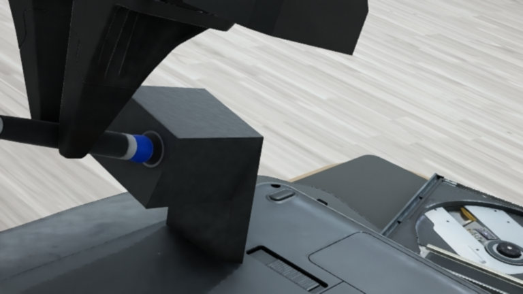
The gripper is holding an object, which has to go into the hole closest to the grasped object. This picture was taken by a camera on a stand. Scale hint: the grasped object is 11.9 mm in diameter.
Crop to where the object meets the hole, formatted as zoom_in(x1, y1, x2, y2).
zoom_in(80, 100, 190, 210)
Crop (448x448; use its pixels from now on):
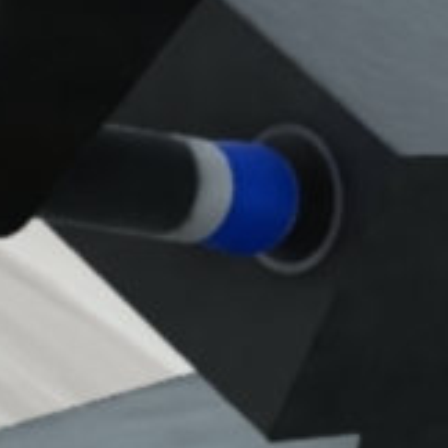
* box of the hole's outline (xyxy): [241, 132, 335, 263]
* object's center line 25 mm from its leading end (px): (105, 176)

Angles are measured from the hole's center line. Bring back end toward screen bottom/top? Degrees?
Toward screen bottom, 7°

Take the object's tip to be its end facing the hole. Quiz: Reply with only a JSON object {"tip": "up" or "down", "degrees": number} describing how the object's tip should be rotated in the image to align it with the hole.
{"tip": "up", "degrees": 7}
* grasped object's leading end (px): (263, 201)
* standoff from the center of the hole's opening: 4 mm
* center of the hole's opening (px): (287, 198)
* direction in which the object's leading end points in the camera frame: [0.53, 0.10, 0.84]
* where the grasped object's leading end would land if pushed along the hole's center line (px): (292, 201)
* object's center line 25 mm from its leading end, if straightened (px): (86, 206)
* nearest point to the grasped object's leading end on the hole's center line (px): (258, 199)

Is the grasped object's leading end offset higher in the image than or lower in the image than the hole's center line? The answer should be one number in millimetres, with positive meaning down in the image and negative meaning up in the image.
0
